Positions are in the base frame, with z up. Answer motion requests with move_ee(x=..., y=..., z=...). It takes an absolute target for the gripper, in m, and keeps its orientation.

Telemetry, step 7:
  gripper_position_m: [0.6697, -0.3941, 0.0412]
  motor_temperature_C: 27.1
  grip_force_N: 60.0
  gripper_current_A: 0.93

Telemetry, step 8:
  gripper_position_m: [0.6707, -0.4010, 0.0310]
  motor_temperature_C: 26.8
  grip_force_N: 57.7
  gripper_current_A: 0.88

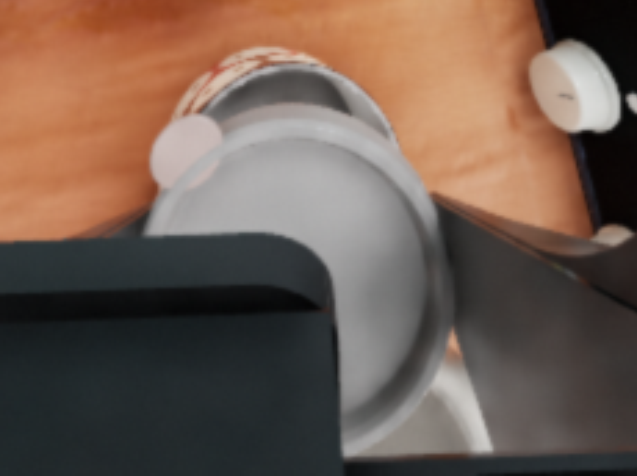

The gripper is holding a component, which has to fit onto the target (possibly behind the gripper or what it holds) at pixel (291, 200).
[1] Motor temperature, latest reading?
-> 26.8 C
